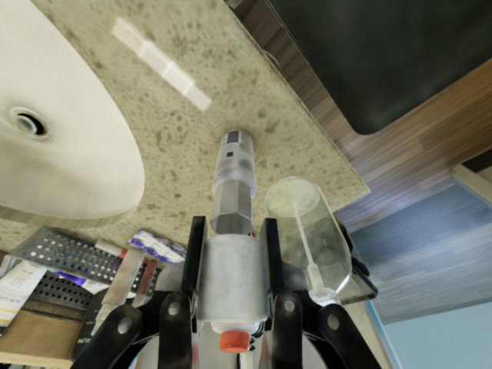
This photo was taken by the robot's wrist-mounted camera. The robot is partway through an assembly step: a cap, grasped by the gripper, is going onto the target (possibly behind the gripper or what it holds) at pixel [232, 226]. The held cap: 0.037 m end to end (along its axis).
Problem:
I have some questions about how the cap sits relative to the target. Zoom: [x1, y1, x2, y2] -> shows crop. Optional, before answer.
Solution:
[110, 130, 310, 330]
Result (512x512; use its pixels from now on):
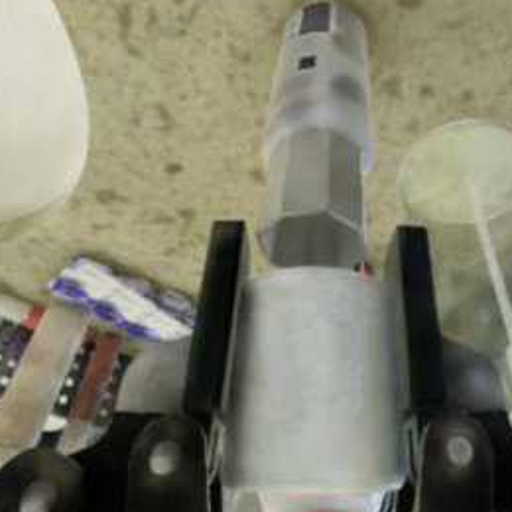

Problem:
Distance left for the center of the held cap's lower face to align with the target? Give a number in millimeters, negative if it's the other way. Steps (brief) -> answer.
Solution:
Leading end at x=317, y=293, target at x=312, y=246
Gap along the axis ≈ 18.4 mm
Pushed straight on, it lands at x=320, y=231
Its miss has a component of 6.8 px right
Scale that way ≈ 3.84 px/mm
Offset = 6.8 / 3.84 = 1.8 mm
Answer: 1.8

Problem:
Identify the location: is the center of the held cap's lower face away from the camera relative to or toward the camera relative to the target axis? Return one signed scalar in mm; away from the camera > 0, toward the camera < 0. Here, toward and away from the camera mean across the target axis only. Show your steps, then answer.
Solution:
Leading end at x=317, y=293, target at x=312, y=246
Gap along the axis ≈ 18.4 mm
Pushed straight on, it lands at x=320, y=231
Its miss has a component of 15.9 px toward the camera
Scale that way ≈ 2.47 px/mm
Offset = 15.9 / 2.47 = 6.4 mm
Answer: -6.4

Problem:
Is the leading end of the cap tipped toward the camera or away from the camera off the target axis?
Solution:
Toward

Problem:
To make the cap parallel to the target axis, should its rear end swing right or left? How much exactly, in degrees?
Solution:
Left, 1°
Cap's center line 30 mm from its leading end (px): x=311, y=448
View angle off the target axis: 52°
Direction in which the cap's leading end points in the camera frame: [0.00, -0.79, 0.61]
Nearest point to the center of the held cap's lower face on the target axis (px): x=308, y=309
